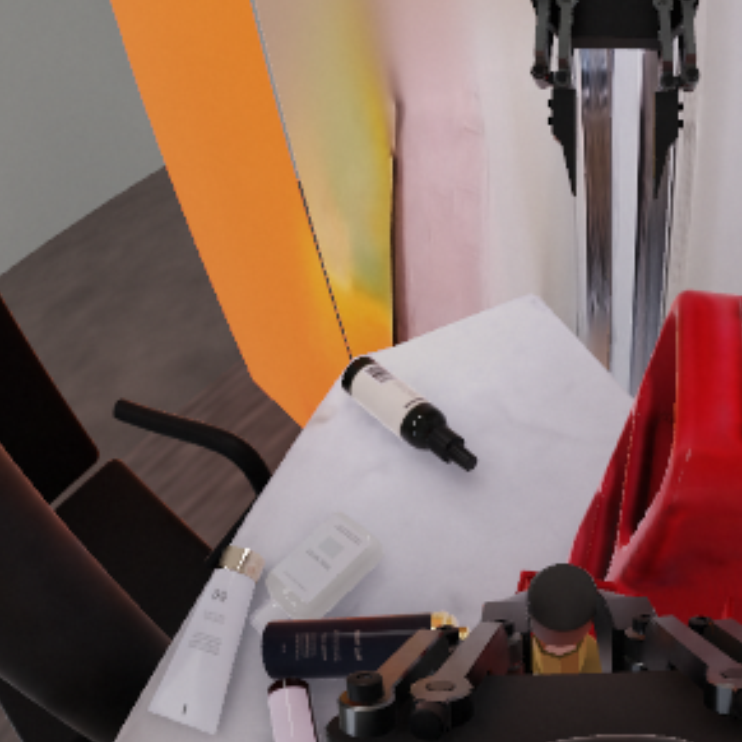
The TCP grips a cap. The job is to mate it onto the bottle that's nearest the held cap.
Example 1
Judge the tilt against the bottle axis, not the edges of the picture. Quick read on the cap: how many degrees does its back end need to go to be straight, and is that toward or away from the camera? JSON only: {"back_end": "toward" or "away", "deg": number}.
{"back_end": "away", "deg": 13}
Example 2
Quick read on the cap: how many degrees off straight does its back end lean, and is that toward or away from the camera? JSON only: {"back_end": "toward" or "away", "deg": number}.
{"back_end": "toward", "deg": 13}
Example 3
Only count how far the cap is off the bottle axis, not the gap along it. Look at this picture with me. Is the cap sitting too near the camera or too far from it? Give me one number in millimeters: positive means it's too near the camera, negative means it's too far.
-5.2 mm
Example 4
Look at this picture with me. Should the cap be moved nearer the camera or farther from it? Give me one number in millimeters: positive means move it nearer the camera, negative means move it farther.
+5.2 mm
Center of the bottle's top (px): [558, 635]
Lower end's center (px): [560, 615]
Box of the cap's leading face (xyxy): [527, 583, 593, 647]
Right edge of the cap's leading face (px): [593, 613]
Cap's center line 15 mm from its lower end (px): [562, 603]
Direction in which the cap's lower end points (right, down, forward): [0.02, 0.48, 0.88]
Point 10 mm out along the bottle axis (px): [558, 622]
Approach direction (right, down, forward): [0.07, 0.66, 0.75]
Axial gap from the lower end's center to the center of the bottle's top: 4.5 mm
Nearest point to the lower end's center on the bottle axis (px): [558, 629]
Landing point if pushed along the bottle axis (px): [560, 621]
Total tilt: 13°
